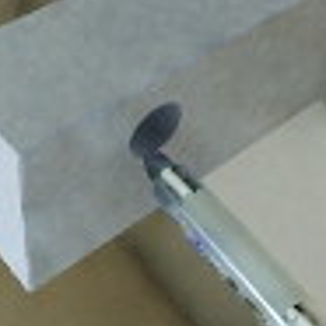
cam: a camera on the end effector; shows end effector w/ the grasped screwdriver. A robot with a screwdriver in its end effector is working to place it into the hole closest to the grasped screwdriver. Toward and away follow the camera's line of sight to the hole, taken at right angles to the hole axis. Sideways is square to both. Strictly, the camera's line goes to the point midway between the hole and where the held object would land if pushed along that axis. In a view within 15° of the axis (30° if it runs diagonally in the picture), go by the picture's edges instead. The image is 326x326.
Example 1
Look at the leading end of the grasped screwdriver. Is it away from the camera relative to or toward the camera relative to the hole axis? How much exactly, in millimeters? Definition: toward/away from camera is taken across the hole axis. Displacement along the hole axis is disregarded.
toward, 2 mm
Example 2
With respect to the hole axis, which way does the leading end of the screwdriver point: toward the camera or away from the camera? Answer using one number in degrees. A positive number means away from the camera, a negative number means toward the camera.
12.4
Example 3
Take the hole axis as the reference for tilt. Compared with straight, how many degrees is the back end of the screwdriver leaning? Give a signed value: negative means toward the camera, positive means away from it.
-12.4°
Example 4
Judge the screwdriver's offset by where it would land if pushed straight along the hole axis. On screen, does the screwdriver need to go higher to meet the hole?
Yes
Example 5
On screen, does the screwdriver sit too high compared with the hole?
No
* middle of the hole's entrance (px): (155, 130)
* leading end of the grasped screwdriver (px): (143, 151)
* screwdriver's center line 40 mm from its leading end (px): (256, 276)
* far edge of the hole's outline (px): (167, 141)
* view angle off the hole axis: 60.8°
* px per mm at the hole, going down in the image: 4.6
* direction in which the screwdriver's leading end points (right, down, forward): [-0.55, -0.43, 0.72]
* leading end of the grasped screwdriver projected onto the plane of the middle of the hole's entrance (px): (136, 143)
